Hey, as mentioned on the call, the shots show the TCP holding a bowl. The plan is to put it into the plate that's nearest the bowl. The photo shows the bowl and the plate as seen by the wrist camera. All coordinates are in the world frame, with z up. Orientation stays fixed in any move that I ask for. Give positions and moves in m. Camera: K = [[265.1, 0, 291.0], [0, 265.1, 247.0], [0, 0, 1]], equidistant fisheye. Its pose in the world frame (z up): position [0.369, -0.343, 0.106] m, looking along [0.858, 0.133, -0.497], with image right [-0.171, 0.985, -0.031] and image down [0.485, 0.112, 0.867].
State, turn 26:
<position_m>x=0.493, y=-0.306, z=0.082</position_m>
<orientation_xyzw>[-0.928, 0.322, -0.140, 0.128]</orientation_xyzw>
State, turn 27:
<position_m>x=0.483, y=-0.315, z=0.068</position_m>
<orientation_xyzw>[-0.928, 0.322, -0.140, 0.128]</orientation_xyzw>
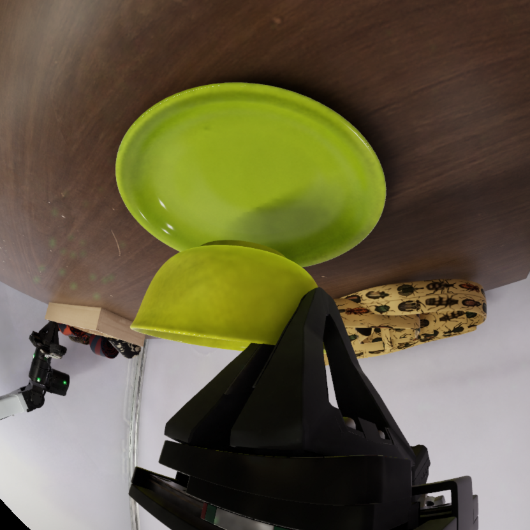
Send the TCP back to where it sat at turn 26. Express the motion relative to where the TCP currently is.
x=0.010, y=0.009, z=0.014
